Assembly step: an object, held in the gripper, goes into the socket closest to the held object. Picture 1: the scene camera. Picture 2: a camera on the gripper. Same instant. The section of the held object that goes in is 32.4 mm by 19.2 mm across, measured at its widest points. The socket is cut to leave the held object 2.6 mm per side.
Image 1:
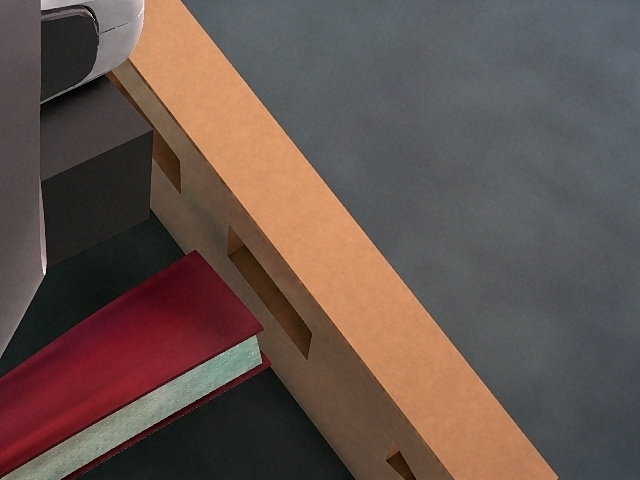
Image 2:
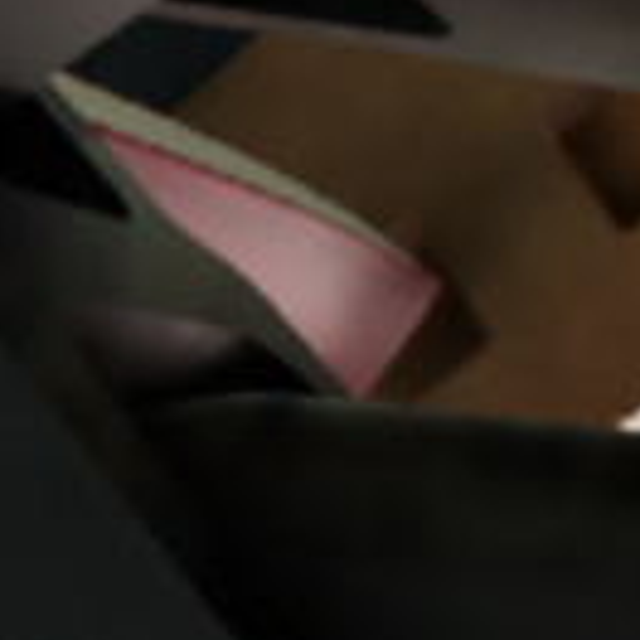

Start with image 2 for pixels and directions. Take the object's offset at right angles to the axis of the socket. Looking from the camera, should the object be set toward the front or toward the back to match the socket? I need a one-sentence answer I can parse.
It should be set toward the back.
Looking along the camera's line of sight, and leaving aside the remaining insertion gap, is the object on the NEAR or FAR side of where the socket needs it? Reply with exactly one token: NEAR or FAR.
NEAR
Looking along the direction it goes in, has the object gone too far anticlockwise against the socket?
Yes
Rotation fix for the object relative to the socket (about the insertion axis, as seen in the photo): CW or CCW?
CW
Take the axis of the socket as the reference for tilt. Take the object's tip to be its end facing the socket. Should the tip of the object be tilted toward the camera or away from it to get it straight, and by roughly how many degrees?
Toward the camera, 2°
